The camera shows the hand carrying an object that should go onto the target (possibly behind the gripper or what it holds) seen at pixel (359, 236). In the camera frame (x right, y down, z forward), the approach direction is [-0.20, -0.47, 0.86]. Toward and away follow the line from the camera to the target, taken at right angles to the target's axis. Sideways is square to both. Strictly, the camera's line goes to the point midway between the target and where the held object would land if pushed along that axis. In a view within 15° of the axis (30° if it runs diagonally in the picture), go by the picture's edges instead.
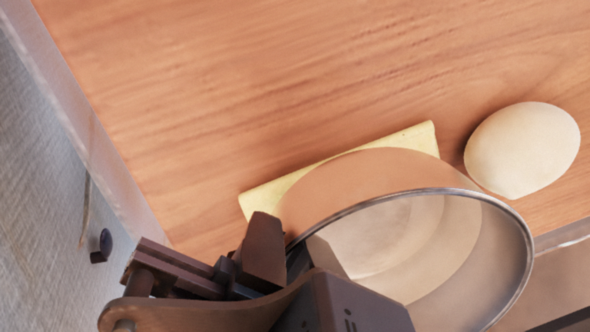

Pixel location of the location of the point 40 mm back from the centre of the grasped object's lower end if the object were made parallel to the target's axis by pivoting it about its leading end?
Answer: (392, 275)
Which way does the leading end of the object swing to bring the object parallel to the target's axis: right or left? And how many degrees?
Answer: left, 6°
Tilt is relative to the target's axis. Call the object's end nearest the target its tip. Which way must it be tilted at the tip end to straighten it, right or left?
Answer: left
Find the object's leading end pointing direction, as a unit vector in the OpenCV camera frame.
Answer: [-0.17, -0.59, 0.79]
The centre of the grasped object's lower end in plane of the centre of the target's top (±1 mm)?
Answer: no
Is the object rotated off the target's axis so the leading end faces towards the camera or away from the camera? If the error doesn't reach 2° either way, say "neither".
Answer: towards
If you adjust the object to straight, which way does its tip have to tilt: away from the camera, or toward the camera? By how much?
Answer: Away from the camera, 6 degrees
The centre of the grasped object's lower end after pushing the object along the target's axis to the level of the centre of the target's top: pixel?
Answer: (349, 199)
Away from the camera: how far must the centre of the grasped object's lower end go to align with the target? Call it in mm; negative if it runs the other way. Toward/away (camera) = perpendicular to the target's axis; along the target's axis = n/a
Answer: 26.1
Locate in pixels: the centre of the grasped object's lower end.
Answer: (361, 221)
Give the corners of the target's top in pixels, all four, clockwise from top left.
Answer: (235, 201), (436, 122), (460, 265), (297, 330)
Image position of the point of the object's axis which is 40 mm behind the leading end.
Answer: (387, 285)
